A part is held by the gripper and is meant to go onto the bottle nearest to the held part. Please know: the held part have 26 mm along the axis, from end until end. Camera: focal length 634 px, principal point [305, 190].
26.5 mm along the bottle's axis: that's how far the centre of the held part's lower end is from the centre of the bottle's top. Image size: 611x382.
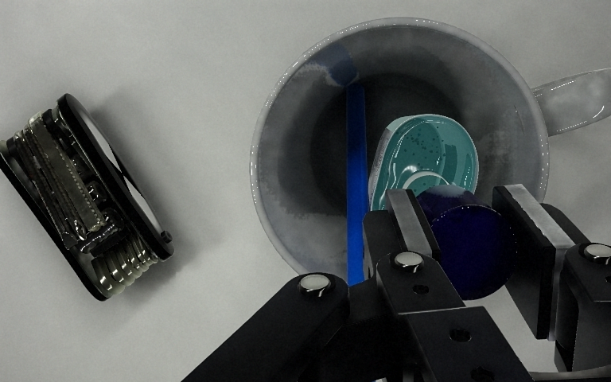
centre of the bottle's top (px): [424, 196]
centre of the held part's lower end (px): [444, 224]
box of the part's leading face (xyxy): [403, 184, 486, 264]
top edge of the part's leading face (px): [446, 184]
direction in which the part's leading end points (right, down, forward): [0.00, -0.21, 0.98]
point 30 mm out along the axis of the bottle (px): [434, 210]
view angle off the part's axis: 19.4°
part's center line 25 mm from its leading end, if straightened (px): [457, 242]
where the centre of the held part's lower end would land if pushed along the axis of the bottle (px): [434, 210]
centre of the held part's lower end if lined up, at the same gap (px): [433, 208]
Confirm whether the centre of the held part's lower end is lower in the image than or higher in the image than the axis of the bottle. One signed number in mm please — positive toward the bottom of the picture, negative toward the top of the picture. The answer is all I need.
+4.5
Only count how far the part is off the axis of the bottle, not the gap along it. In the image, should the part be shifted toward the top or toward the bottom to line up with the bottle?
Toward the top
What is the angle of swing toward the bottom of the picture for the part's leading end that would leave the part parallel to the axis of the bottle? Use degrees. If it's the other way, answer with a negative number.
+5.4
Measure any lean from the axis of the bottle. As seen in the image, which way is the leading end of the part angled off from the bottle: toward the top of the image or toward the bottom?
top
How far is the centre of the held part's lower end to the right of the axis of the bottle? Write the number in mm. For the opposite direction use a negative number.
+3.2
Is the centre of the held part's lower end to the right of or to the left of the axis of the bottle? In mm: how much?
right, 3.2 mm
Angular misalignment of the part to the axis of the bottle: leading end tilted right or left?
left
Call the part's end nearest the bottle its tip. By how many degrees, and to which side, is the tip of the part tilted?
5.7° to the left
